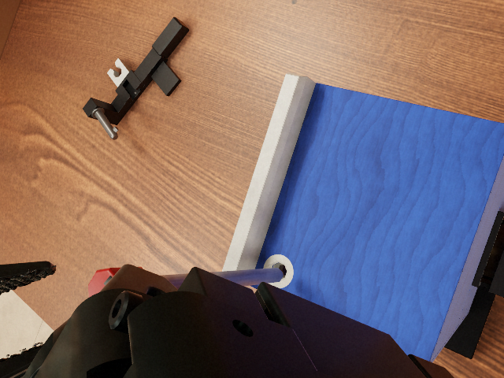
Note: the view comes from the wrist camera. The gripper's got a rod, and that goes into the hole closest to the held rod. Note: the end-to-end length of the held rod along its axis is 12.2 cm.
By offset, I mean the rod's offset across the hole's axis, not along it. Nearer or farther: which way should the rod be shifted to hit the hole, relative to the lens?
Farther
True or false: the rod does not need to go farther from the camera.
False
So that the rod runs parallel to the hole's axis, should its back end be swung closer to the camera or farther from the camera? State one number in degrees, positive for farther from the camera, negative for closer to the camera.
1.0
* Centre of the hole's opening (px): x=278, y=271
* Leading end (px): x=280, y=274
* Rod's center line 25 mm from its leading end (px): x=257, y=276
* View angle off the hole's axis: 26.3 degrees
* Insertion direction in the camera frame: [0.49, 0.10, 0.87]
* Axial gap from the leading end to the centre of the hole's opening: 9.7 mm
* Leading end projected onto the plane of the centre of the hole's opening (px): x=288, y=273
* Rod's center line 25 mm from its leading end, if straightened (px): x=256, y=277
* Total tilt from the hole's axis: 1.4 degrees
